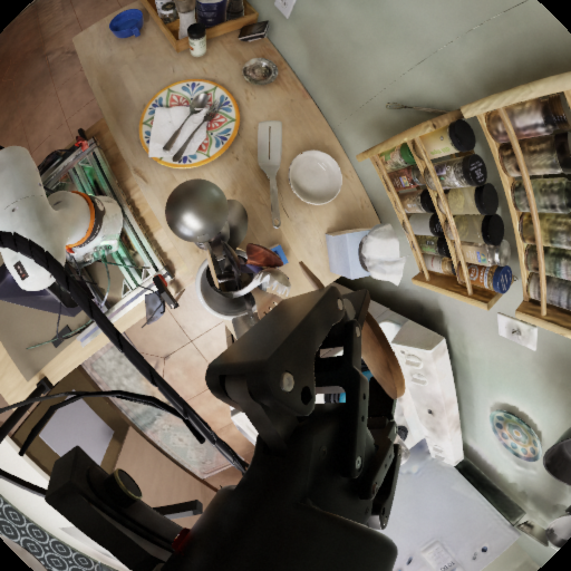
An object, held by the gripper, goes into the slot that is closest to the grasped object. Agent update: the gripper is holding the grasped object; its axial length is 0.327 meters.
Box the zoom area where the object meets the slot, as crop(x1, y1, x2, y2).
crop(230, 210, 350, 330)
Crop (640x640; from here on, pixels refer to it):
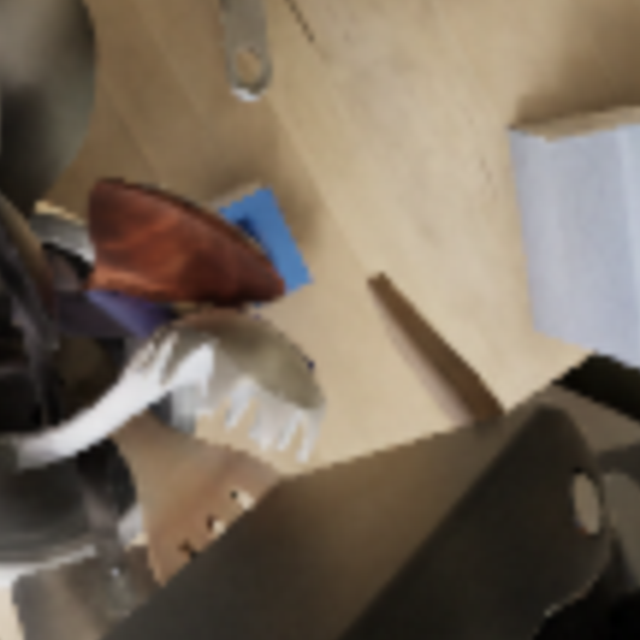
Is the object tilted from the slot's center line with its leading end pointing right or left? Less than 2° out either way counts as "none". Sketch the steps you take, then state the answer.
Leading end at (389, 309)
50 mm back along its center line: (418, 342)
If it were straight, that would be at (440, 333)
The difference has a component of 21.5 px left
At about 3.39 px/mm, that's 21.5 / 3.39 = 6.3 mm
Its back end leans asin(6.3 / 50) = 7° that way, so its leading end points right
Final answer: right
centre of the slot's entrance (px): (254, 248)
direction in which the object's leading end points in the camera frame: [-0.10, -0.25, 0.96]
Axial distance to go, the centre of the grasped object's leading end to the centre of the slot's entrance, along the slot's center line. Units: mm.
Can't tell exactly from nearly end-on: probably 173 to 240 mm. A side view would settle it.
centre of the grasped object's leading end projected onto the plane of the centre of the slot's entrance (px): (252, 244)
